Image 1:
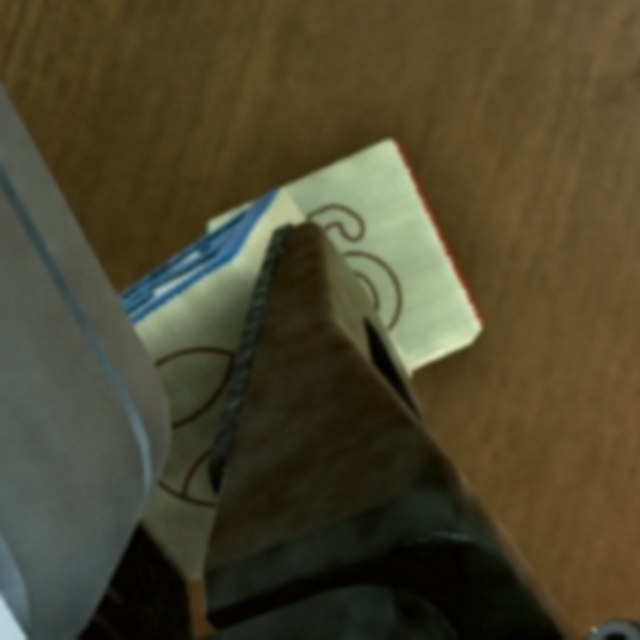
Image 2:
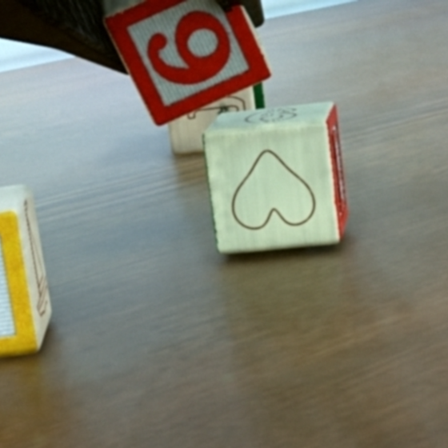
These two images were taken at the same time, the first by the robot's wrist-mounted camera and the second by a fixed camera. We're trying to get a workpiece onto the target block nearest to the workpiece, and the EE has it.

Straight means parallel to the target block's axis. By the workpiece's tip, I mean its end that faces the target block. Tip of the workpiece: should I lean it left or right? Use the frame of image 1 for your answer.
Left.

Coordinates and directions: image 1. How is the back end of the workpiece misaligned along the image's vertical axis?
Tilted down

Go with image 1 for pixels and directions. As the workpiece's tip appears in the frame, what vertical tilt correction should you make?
Tip tilted down

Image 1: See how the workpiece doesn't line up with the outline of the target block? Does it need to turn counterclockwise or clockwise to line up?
clockwise

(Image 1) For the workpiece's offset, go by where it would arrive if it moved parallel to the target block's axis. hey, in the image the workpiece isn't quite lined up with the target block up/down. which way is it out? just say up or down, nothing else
down

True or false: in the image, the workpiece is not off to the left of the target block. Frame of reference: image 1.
False

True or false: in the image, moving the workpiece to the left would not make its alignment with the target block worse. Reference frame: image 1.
False
